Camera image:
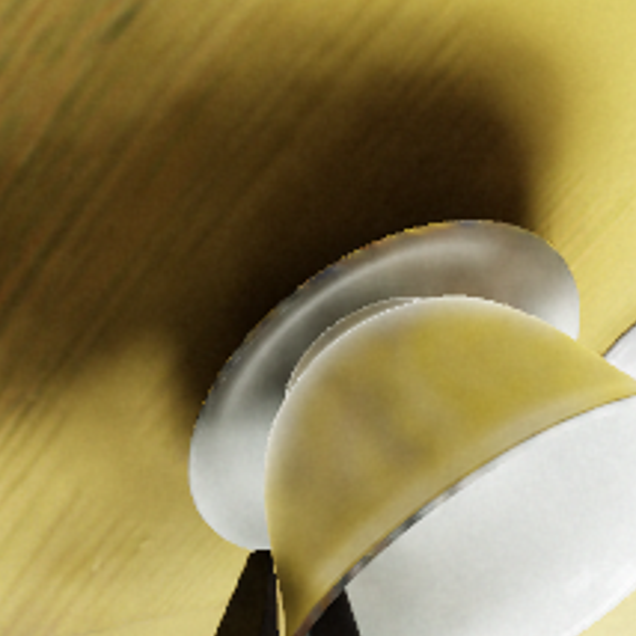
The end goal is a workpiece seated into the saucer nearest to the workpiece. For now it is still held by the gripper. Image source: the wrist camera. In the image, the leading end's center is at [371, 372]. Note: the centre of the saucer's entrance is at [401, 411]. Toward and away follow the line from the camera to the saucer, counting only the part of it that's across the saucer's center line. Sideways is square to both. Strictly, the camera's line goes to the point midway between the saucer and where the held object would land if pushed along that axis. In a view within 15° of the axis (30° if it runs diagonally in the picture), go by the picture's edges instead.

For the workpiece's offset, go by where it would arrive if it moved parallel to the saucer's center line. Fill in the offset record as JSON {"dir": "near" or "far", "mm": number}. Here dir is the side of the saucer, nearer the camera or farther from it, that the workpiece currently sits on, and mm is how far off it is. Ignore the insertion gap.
{"dir": "near", "mm": 17.5}

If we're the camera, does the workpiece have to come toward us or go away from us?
away from us

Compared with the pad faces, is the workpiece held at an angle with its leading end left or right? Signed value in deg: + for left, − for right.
25

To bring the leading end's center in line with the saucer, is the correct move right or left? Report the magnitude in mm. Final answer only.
0.3 mm right
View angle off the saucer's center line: 56°
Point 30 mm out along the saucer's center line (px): [478, 521]
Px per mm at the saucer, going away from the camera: 2.7

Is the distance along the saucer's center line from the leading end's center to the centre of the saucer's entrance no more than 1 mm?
Yes
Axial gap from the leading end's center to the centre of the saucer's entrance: 0.5 mm
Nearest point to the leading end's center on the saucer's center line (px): [402, 413]
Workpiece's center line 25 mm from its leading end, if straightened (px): [439, 467]
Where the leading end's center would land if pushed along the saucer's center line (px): [370, 370]
